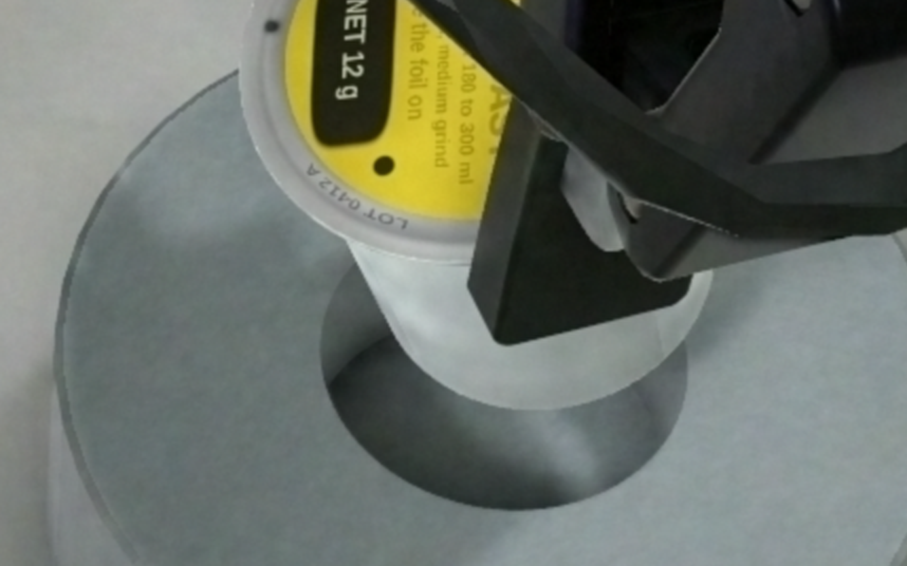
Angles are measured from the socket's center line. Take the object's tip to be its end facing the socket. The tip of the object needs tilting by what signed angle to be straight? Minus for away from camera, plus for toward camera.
+9°
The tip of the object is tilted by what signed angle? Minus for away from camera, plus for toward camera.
-9°
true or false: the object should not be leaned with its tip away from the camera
true
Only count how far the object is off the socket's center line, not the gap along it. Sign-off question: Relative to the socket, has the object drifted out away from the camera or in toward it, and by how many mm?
Out away from the camera, 5.9 mm
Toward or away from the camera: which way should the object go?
Toward the camera
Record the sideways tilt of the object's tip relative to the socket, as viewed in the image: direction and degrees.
Right, 14°
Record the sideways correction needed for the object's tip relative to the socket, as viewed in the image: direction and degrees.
Left, 14°
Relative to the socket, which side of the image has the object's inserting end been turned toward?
Right
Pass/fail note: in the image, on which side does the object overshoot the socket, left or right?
Right
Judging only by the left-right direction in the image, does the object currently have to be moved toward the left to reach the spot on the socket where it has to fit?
Yes
